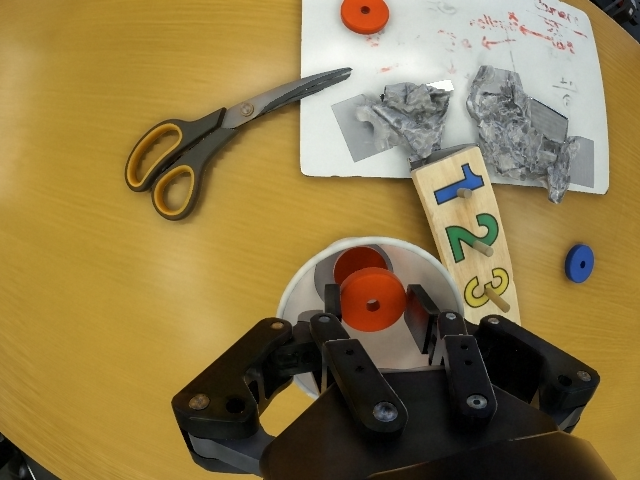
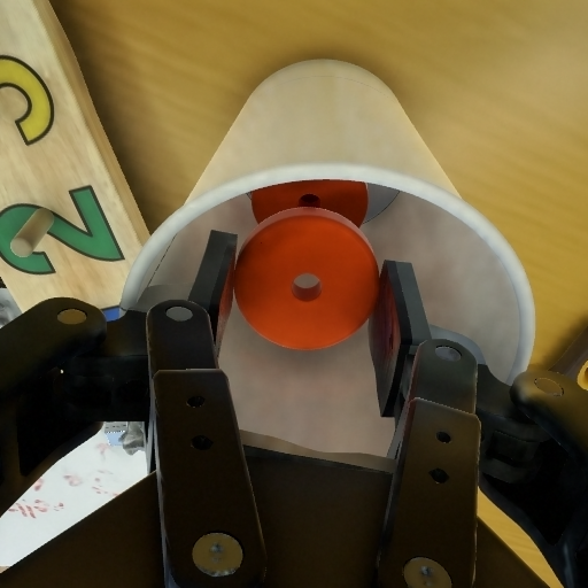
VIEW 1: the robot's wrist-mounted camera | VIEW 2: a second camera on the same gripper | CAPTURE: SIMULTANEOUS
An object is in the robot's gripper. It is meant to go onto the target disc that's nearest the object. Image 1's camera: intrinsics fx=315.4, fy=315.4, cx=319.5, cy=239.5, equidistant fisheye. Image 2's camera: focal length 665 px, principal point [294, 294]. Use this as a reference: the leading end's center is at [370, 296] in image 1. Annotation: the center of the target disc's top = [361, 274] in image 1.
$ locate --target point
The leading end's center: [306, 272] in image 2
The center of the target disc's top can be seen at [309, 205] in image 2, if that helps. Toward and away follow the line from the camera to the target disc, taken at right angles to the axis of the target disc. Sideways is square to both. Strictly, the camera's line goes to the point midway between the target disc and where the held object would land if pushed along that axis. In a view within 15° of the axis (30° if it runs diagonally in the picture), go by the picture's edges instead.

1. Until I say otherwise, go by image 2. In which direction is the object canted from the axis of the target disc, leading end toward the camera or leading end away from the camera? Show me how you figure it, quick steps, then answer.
If it were straight, the object would be seen about 35° from end-on
It's seen about 23° from end-on
Its tail end leans 35 - 23 = 12° toward the camera, so its leading end points away from the camera
Answer: Away

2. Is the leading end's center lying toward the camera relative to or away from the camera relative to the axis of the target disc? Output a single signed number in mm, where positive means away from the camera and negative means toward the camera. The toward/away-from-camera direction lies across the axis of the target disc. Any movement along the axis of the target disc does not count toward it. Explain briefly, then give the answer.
Image 2: leading end at [306, 272], target disc at [309, 205]
Image 1: leading end at [370, 296], target disc at [361, 274]
Let g be the gap along the axis, d the offset away from image 2's camera, and s the offset to the right in image 2
s ≈ -0.8 mm
In image 2 it looks 17.8 mm out along the axis: 0.49 g + 0.87 d = 17.8
In image 1 it looks 13.4 mm out along the axis: 0.28 g - 0.93 d - 0.25 s = 13.4
Solving: g = 40.1 mm, d = -2.1 mm
Answer: -2.1

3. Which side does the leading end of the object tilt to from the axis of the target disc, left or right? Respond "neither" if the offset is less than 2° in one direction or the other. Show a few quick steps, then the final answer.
Leading end at [306, 272]
10 mm back along its center line: [306, 288]
If it were straight, that would be at [305, 295]
The difference has a component of 0.9 px right
At about 3.93 px/mm, that's 0.9 / 3.93 = 0.2 mm
Its tail end leans asin(0.2 / 10) = 1° that way, so its leading end points left
Answer: neither
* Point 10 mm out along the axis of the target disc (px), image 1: [362, 278]
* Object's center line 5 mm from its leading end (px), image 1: [371, 300]
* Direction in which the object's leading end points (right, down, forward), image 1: [0.01, -0.36, 0.93]
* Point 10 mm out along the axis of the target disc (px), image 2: [309, 221]
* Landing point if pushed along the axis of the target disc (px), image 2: [307, 200]
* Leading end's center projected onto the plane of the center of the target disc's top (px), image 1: [362, 277]
